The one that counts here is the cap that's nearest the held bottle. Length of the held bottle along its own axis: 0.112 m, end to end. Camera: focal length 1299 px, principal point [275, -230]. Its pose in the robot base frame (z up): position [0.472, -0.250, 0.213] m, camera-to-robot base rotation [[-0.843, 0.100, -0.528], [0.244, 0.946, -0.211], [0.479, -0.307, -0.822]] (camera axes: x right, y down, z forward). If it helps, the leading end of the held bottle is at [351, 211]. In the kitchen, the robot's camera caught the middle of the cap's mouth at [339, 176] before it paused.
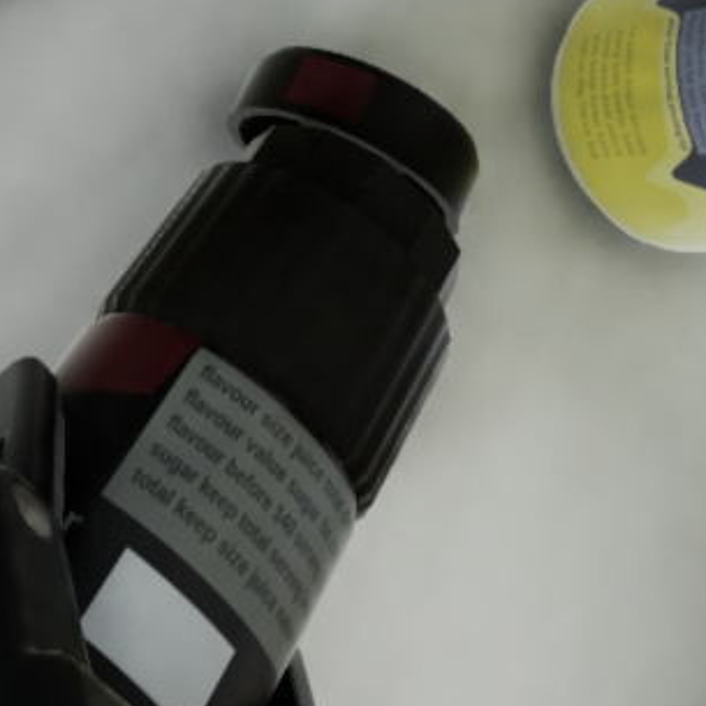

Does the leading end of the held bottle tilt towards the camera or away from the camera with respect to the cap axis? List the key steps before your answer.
If it were straight, the held bottle would be seen about 74° from end-on
It's seen about 62° from end-on
Its tail end leans 74 - 62 = 12° towards the camera, so its leading end points away from the camera
So: away

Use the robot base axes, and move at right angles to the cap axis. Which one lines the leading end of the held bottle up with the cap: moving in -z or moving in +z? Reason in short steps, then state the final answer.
Move right ≈ -3.8 mm, along [-0.63, 0.63, 0.46]
Move away from the camera ≈ 19.3 mm, along [-0.33, 0.32, -0.89]
z: -3.8 × 0.46 + 19.3 × -0.89 = -18.9 mm
So: -z

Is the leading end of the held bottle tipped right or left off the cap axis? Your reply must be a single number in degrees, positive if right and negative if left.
8

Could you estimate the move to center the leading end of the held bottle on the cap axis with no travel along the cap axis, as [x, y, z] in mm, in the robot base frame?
[-3.9, 3.7, -19.0]

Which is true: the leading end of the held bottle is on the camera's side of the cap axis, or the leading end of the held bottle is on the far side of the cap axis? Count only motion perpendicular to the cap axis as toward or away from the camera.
camera's side

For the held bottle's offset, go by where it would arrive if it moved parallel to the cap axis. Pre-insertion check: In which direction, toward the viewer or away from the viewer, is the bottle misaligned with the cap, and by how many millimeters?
Toward the viewer, 19.3 mm

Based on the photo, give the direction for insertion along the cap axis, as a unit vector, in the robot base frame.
[-0.71, -0.71, 0.01]

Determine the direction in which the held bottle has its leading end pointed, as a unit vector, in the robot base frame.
[-0.84, -0.53, -0.11]

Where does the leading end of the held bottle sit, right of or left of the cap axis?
right

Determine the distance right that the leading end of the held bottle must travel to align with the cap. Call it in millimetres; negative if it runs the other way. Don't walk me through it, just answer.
-3.8

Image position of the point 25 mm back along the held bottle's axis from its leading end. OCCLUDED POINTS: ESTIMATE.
[261, 354]

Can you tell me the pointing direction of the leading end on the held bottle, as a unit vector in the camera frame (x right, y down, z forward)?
[0.52, -0.55, 0.65]

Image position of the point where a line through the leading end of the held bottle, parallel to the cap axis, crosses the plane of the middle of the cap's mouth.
[377, 151]
